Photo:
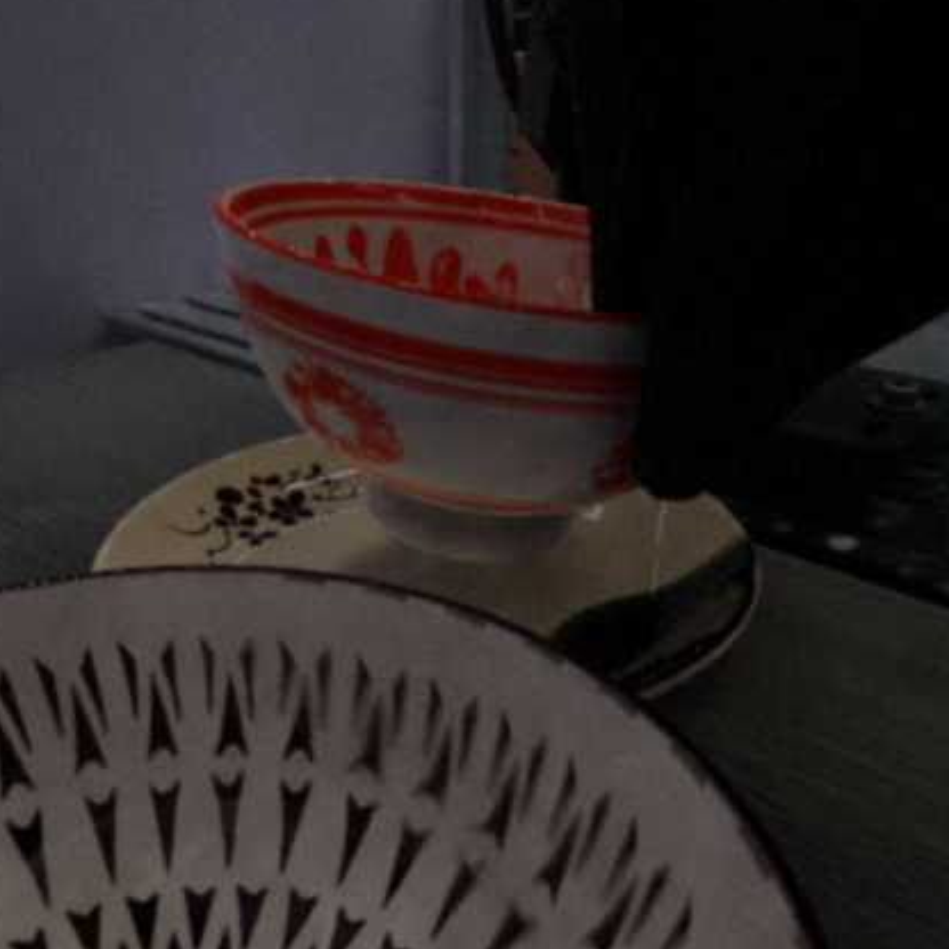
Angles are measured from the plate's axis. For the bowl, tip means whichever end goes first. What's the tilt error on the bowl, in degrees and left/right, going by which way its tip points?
8° left
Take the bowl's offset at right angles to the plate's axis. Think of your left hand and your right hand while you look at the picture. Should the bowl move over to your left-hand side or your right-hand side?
It should move over to the left-hand side.
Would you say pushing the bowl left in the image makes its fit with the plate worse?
No
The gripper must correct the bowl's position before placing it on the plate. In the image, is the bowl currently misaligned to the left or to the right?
To the right
